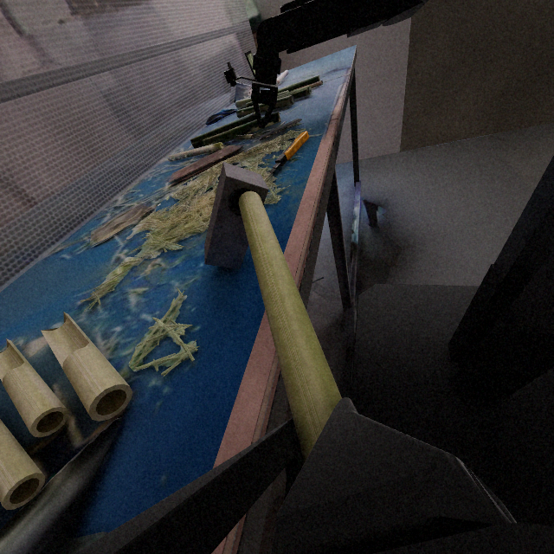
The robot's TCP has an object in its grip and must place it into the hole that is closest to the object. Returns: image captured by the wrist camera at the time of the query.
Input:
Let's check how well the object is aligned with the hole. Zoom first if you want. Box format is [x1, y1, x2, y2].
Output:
[190, 160, 290, 260]
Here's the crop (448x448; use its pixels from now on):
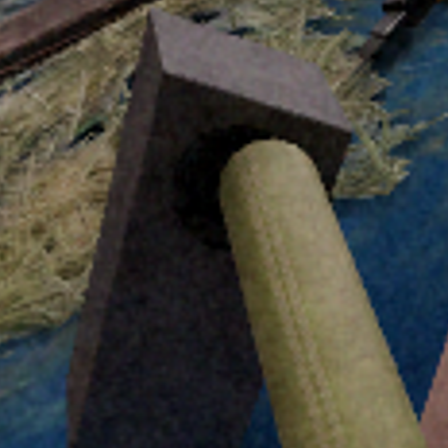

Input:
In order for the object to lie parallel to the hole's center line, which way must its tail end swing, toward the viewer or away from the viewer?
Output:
Toward

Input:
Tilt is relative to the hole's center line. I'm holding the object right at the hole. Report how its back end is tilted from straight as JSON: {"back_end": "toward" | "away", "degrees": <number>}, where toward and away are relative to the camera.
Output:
{"back_end": "away", "degrees": 3}

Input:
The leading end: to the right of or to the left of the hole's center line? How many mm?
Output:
Right, 6.4 mm

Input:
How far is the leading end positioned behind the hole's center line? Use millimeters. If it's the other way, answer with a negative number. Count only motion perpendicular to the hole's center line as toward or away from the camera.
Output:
-0.3
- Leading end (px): [269, 189]
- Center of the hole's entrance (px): [238, 191]
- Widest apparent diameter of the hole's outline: 118 px
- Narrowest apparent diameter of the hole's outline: 112 px
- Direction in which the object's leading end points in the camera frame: [-0.24, -0.70, 0.68]
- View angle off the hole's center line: 25 deg
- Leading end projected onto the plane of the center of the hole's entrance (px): [267, 181]
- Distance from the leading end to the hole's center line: 6.4 mm
